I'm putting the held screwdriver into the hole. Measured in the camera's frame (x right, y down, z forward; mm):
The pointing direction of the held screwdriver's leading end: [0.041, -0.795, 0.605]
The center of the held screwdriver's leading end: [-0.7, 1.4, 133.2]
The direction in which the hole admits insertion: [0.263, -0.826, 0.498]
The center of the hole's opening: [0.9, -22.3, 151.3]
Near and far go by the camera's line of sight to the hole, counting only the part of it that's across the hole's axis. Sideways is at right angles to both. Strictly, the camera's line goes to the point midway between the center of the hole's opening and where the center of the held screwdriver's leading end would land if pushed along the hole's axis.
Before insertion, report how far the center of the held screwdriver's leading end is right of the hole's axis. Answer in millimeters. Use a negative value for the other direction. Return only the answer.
5.5

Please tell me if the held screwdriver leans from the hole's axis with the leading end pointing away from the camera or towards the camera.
Away

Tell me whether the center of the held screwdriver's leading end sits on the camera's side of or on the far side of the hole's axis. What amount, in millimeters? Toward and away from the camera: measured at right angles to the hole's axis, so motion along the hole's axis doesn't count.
Camera's side, 4.3 mm

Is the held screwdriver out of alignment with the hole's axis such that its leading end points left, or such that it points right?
Left
